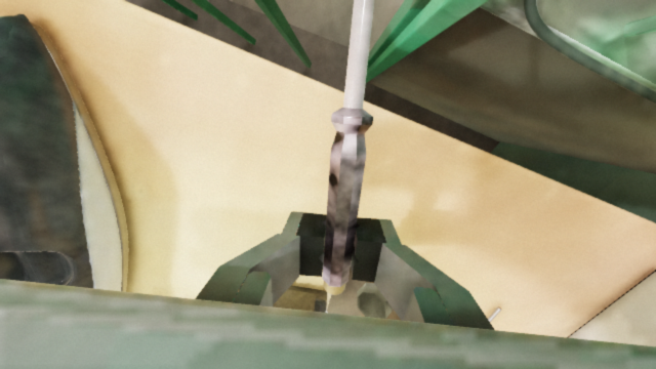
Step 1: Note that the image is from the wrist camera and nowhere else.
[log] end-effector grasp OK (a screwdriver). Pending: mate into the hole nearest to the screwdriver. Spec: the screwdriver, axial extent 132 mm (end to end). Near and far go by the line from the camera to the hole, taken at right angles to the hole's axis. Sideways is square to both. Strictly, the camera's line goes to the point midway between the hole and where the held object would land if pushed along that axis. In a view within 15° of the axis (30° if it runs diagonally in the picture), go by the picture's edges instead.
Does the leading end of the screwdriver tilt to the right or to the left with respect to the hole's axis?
Right

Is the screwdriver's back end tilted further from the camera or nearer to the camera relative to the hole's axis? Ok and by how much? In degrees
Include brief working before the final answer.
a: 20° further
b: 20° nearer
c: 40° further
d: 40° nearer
If it were straight, the screwdriver would be seen about 19° from end-on
It's seen about 39° from end-on
Its back end leans 39 - 19 = 20° further from the camera, so its leading end points nearer to the camera
Answer: a
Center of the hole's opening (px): (374, 300)
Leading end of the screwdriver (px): (334, 285)
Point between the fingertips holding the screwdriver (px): (339, 227)
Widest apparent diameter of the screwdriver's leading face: 22 px
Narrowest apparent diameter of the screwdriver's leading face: 19 px
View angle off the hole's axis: 20°
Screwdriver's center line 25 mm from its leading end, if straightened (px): (336, 260)
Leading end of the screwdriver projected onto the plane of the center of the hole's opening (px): (334, 287)
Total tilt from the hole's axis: 20°
